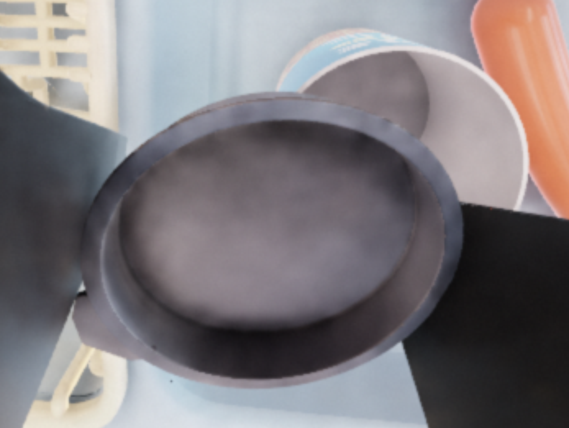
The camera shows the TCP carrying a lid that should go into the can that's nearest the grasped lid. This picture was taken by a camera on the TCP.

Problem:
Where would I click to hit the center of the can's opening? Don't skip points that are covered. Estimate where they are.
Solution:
(392, 178)
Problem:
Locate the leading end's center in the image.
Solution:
(271, 229)
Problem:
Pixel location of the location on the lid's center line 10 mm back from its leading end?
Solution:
(276, 265)
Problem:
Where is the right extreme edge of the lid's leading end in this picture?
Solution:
(418, 192)
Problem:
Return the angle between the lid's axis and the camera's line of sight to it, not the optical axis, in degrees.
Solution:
40°
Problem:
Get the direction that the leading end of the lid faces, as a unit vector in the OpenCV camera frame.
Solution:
[-0.08, -0.49, 0.87]
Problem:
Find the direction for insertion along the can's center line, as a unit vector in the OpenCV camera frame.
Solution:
[0.05, -0.28, 0.96]
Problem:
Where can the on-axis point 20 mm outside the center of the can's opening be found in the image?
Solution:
(413, 215)
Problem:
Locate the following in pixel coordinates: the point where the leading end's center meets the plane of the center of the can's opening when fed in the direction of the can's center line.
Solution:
(275, 189)
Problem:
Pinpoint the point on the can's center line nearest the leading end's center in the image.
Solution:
(415, 217)
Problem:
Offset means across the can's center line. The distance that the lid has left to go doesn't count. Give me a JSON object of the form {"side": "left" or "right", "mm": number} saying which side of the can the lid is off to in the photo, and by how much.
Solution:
{"side": "left", "mm": 27.7}
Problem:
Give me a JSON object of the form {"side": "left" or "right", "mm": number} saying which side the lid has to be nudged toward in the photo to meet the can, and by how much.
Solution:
{"side": "right", "mm": 27.7}
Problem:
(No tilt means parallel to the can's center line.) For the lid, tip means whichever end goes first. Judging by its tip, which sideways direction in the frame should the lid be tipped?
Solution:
Right
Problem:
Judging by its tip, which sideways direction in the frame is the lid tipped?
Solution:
Left
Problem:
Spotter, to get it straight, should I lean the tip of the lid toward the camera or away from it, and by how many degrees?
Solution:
Away from the camera, 15°
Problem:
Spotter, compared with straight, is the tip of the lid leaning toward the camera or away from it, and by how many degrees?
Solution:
Toward the camera, 15°
